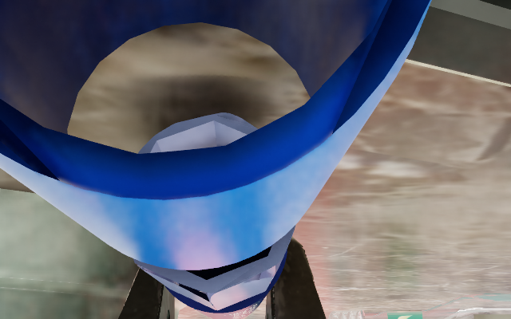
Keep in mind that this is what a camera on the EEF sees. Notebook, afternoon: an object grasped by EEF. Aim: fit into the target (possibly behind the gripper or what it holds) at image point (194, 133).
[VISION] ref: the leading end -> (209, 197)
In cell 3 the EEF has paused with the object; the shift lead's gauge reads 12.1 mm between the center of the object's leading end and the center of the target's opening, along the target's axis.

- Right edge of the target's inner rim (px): (317, 115)
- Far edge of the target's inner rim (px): (177, 22)
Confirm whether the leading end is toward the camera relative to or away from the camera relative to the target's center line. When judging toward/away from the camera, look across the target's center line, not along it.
Toward
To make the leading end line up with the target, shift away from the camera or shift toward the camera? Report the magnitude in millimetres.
2.4 mm away
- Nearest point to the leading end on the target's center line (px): (201, 174)
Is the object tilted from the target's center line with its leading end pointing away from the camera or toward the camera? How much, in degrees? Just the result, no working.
1° away
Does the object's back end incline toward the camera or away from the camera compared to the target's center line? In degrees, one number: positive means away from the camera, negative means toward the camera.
-1
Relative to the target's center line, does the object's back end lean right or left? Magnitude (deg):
1° right
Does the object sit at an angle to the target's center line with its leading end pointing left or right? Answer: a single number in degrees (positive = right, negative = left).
-1
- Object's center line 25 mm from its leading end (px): (218, 239)
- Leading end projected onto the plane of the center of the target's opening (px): (204, 162)
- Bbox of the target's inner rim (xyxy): [67, 24, 318, 256]
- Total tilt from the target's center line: 2°
